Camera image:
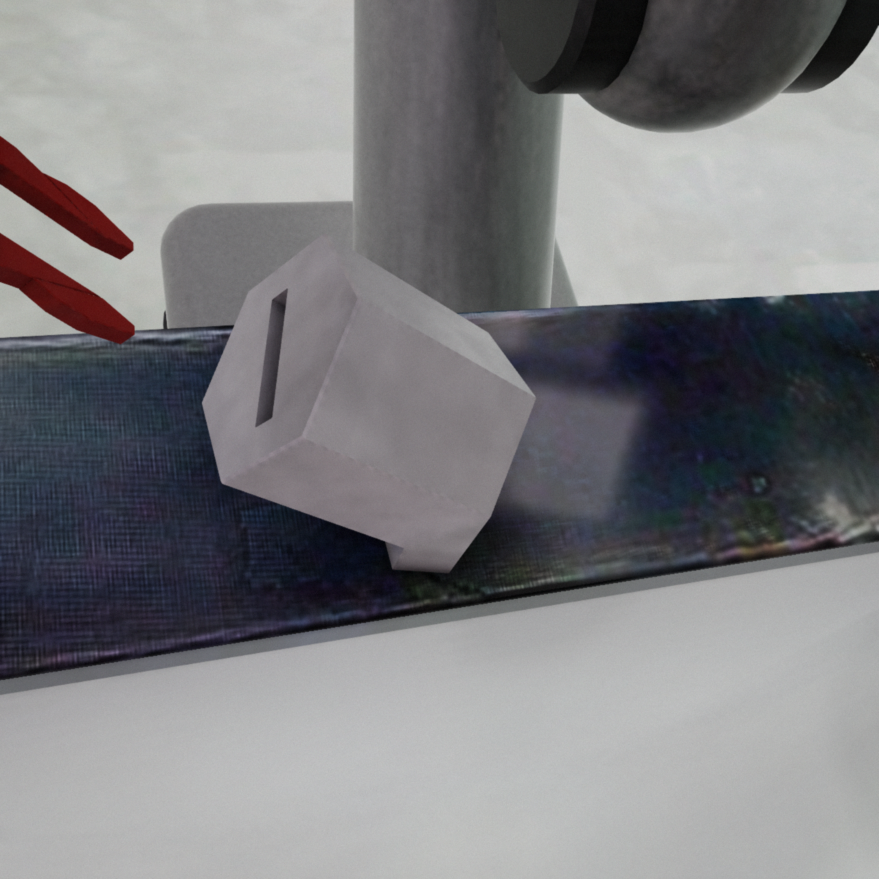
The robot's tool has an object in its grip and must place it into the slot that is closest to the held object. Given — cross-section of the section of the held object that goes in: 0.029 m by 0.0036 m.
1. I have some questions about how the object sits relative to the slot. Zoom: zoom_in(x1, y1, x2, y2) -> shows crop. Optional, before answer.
zoom_in(0, 140, 400, 540)
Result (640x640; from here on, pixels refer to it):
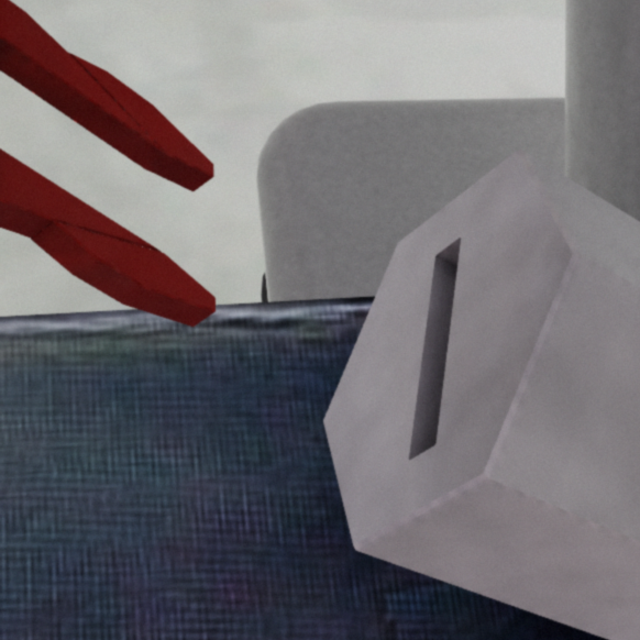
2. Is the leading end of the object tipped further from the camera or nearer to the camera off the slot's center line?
further
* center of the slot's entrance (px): x=435, y=345
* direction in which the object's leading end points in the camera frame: [0.52, 0.40, 0.76]
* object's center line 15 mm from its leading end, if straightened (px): x=72, y=180
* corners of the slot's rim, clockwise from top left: x=435, y=255, x=461, y=236, x=435, y=444, x=408, y=460
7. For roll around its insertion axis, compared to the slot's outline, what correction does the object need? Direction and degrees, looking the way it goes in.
Clockwise 15°
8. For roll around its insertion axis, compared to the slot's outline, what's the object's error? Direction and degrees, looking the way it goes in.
Counterclockwise 15°
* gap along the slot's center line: 31.0 mm
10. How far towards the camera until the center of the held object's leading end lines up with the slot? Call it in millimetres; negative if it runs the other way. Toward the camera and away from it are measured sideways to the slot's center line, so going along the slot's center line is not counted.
-0.4
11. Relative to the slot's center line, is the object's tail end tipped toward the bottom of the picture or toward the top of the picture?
up
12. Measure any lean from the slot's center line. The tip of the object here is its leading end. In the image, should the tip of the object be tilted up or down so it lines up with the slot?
up
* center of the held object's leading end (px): x=204, y=243
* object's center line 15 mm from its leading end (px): x=90, y=167
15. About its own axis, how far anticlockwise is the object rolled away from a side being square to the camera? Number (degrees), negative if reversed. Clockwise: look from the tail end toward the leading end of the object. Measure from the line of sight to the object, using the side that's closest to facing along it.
-36
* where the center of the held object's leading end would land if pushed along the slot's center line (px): x=433, y=351
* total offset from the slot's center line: 0.9 mm
